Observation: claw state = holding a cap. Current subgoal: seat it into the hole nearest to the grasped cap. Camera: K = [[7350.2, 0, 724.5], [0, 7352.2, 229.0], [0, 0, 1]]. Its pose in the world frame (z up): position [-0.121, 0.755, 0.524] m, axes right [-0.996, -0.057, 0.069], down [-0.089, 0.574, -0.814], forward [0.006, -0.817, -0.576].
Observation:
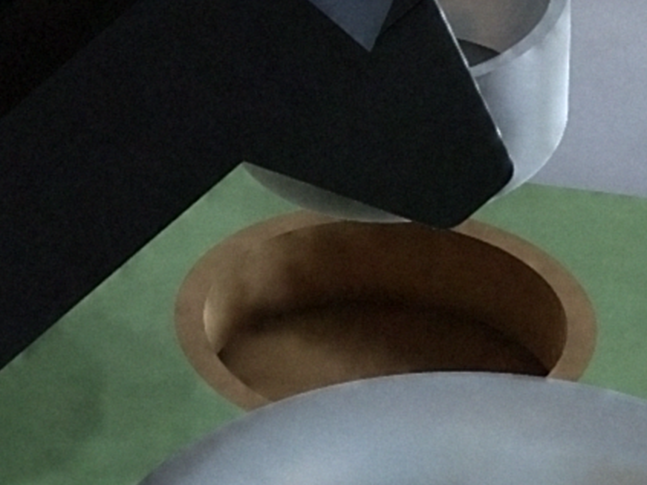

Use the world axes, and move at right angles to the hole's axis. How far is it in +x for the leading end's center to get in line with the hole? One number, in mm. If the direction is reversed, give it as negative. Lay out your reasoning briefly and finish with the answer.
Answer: Move right ≈ -0.2 mm, along [-1.00, -0.06, 0.00]
Move away from the camera ≈ 0.2 mm, along [0.06, -1.00, 0.00]
x: -0.2 × -1.0 + 0.2 × 0.06 = 0.2 mm
So: +0.2
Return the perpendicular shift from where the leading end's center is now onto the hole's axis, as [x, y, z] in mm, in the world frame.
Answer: [0.2, -0.2, 0.0]
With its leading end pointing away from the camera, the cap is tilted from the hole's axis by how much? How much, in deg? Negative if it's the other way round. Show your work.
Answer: Leading end at (397, 131)
10 mm back along its center line: (393, 60)
If it were straight, that would be at (401, 58)
The difference has a component of 1.5 px towards the camera
At about 4.99 px/mm, that's 1.5 / 4.99 = 0.3 mm
Its upper end leans asin(0.3 / 10) = 2° that way, so its leading end points away from the camera
So: +2
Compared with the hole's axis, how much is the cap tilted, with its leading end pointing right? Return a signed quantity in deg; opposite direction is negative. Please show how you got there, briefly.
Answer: Leading end at (397, 131)
10 mm back along its center line: (393, 60)
If it were straight, that would be at (401, 58)
The difference has a component of 7.7 px left
At about 8.91 px/mm, that's 7.7 / 8.91 = 0.9 mm
Its upper end leans asin(0.9 / 10) = 5° that way, so its leading end points right
So: +5
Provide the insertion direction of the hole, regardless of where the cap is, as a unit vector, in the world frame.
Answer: [0.00, 0.00, -1.00]
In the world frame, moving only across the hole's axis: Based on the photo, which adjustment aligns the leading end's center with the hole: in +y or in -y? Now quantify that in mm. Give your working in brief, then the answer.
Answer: Move right ≈ -0.2 mm, along [-1.00, -0.06, 0.00]
Move away from the camera ≈ 0.2 mm, along [0.06, -1.00, 0.00]
y: -0.2 × -0.06 + 0.2 × -1.0 = -0.2 mm
So: 0.2 mm -y
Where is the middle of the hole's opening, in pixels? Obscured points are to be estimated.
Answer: (386, 320)
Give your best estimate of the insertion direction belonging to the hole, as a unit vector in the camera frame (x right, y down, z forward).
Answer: [-0.07, 0.81, 0.58]
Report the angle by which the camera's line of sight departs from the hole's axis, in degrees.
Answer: 54
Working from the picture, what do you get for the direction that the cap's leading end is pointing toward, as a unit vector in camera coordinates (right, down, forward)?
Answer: [0.02, 0.80, 0.60]
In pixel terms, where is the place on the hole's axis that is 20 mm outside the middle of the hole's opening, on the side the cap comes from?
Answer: (393, 178)
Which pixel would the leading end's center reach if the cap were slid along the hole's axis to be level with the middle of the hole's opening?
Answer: (387, 321)
